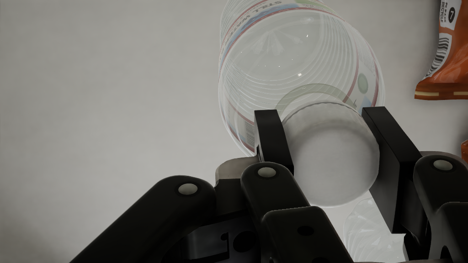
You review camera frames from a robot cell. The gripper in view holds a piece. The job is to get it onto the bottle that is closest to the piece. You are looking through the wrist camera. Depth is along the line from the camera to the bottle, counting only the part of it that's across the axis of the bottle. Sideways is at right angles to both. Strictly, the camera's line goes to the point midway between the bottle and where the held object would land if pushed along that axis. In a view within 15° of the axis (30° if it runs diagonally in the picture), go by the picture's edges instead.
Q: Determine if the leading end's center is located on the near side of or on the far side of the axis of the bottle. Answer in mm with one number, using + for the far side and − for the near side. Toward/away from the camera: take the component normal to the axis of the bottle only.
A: -1.9
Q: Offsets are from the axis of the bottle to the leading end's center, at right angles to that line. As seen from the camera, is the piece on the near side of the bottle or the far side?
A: near
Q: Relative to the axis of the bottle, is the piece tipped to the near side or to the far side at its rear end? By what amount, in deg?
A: 1° to the far side
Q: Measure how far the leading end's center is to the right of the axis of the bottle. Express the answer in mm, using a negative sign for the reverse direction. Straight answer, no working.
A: -0.1
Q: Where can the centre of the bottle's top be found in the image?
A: [314, 127]
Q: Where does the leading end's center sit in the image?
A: [321, 144]
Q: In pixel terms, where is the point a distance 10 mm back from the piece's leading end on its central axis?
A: [327, 158]
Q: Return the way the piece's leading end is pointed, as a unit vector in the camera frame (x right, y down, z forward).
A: [-0.03, -0.38, 0.92]
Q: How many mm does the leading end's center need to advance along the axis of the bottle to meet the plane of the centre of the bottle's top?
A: 18.1 mm
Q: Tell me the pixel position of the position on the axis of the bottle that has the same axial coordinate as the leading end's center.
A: [324, 149]
